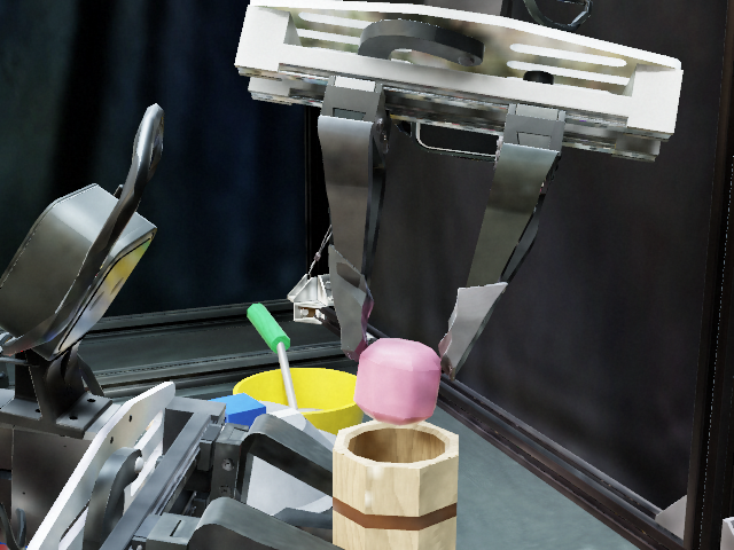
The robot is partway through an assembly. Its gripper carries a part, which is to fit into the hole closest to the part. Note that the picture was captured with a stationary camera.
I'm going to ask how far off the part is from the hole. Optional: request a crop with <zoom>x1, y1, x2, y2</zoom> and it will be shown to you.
<zoom>290, 300, 490, 500</zoom>
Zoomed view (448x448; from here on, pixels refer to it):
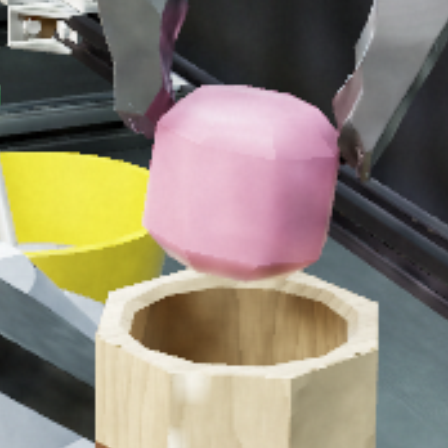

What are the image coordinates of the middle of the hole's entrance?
(240, 318)

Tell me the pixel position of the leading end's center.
(230, 260)

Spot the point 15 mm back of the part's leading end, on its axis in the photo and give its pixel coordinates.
(245, 165)

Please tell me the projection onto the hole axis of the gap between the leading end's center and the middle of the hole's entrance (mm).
8 mm

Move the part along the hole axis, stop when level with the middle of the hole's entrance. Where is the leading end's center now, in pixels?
(230, 312)

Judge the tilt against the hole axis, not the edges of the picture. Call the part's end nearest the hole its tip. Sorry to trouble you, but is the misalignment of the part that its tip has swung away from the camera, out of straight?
No

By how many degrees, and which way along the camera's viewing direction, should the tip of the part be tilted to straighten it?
2.9° away from the camera

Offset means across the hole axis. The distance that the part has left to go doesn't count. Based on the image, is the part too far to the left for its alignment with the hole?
Yes

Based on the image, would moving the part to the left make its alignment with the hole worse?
Yes

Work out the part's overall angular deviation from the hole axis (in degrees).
8.6 degrees
